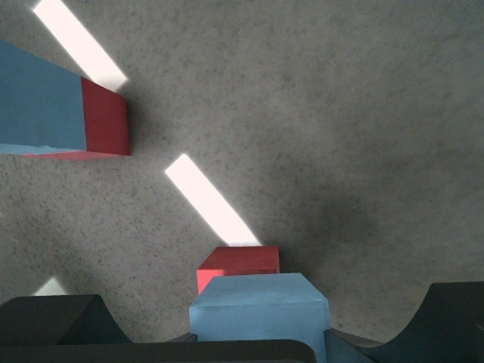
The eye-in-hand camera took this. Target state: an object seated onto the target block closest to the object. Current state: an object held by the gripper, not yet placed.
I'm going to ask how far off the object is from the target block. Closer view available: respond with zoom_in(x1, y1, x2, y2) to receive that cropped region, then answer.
zoom_in(180, 133, 410, 363)
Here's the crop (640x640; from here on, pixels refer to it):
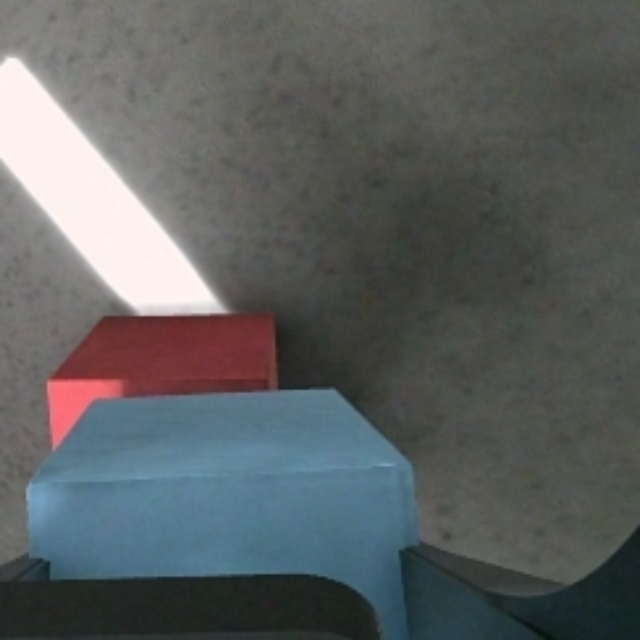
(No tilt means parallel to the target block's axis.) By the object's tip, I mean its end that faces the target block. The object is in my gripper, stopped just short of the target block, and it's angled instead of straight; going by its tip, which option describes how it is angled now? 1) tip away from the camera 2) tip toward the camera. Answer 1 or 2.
1
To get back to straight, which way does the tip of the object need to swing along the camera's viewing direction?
Toward the camera
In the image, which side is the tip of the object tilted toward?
Left
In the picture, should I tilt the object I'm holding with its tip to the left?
No
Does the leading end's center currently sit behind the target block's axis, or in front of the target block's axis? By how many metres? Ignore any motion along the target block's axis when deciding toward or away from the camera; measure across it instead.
In front, 0.0043 m
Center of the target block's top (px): (162, 491)
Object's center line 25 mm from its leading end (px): (222, 569)
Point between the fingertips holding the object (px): (215, 544)
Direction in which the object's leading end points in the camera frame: [0.03, 0.16, 0.99]
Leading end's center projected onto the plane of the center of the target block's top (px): (222, 492)
